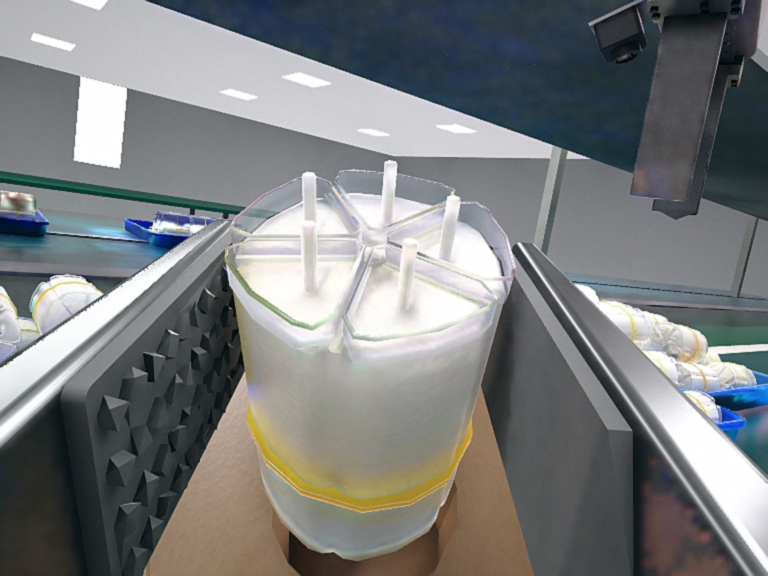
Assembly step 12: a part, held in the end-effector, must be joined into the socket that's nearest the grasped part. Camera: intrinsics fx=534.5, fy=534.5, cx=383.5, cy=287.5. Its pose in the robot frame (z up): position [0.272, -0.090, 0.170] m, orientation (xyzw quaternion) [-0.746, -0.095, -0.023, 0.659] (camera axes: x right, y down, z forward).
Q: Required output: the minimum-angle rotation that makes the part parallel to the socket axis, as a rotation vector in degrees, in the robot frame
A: [11, 0, 0]
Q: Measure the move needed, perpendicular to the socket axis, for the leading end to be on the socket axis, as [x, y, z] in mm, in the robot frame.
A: [1.7, 0.0, 0.0]
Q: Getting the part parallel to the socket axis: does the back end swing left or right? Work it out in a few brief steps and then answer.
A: Leading end at [358, 469]
50 mm back along its center line: [369, 286]
If it were straight, that would be at [358, 335]
The difference has a component of 9.9 px right
At about 6.94 px/mm, that's 9.9 / 6.94 = 1.4 mm
Its back end leans asin(1.4 / 50) = 2° that way, so its leading end points left
=> left
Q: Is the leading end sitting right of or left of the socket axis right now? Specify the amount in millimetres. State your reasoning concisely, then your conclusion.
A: Leading end at [358, 469], socket at [365, 495]
Gap along the axis ≈ 15.4 mm
Pushed straight in, it lands at [357, 494]
Its miss has a component of 7.4 px left
Scale that way ≈ 4.31 px/mm
Offset = 7.4 / 4.31 = 1.7 mm
=> 1.7 mm left
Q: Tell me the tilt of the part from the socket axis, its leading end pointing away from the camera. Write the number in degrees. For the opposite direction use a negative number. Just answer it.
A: -11
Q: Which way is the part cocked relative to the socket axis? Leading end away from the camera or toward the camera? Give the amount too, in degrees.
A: 11° toward
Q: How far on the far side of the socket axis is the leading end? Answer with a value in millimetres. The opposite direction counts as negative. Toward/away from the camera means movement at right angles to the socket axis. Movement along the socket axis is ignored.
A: +0.3
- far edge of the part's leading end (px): [359, 397]
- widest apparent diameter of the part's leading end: 182 px
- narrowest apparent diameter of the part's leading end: 164 px
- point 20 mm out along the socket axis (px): [366, 463]
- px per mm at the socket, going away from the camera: 4.4
